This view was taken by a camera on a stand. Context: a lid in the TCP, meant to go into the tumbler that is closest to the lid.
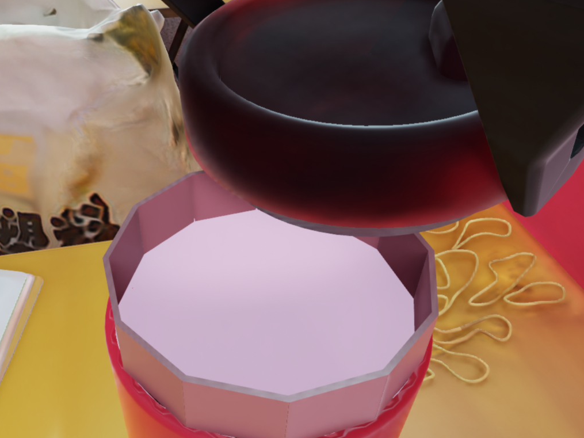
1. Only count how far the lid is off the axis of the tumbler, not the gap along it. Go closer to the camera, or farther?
Closer.
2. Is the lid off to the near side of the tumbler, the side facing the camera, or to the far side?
far
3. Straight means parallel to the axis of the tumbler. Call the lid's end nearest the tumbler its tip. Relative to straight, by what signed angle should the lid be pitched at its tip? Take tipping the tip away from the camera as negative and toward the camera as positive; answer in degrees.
+4°
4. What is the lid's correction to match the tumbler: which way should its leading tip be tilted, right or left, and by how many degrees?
Left, 4 degrees
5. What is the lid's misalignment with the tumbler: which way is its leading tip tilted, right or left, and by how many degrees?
Right, 4 degrees
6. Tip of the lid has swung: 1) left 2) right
2
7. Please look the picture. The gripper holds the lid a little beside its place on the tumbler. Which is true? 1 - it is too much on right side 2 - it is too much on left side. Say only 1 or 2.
1
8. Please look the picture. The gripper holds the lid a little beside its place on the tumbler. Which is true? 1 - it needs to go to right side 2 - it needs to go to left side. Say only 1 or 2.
2
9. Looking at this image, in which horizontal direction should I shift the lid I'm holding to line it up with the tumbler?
To the left.
